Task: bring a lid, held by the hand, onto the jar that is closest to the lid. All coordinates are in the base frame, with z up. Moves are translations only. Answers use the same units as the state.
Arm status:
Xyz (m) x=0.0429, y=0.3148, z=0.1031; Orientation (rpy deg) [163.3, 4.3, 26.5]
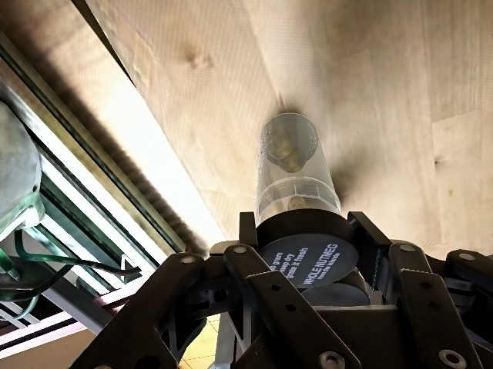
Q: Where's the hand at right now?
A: x=0.0429, y=0.3148, z=0.1031
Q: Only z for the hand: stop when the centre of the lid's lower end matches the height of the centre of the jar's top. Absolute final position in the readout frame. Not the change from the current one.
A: x=0.0429, y=0.3148, z=0.0948
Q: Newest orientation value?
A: [163.3, 4.3, 26.5]
